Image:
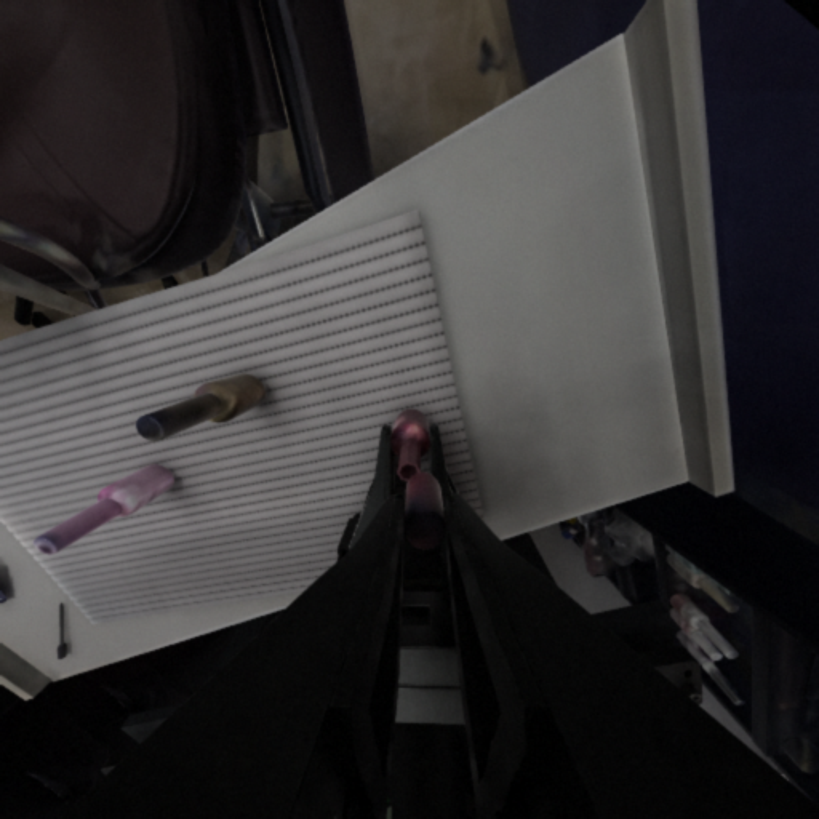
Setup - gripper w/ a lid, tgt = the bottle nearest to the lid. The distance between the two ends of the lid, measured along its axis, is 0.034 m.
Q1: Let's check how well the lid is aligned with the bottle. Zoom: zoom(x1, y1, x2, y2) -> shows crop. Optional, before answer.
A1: zoom(320, 410, 500, 590)
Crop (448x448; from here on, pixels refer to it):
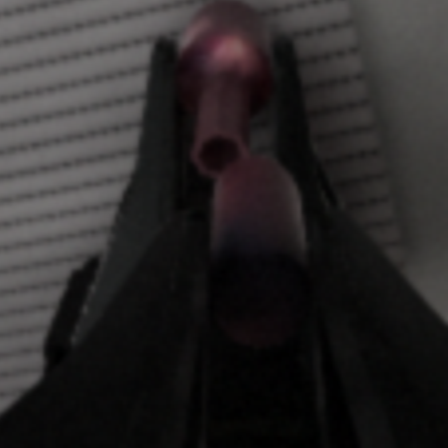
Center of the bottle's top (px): (220, 155)
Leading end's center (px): (255, 195)
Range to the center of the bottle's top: 13.8 cm
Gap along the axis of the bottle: 15.4 mm
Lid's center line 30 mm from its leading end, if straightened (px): (259, 321)

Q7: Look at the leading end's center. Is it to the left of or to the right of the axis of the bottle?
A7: Right

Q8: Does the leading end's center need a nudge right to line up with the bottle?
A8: No

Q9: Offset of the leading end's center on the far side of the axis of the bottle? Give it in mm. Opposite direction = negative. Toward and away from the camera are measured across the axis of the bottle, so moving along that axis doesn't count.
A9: -1.1

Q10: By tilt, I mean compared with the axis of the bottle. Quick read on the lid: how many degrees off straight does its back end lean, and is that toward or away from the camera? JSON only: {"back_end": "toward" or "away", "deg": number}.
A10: {"back_end": "toward", "deg": 11}
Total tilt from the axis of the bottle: 11 deg
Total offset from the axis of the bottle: 7.3 mm
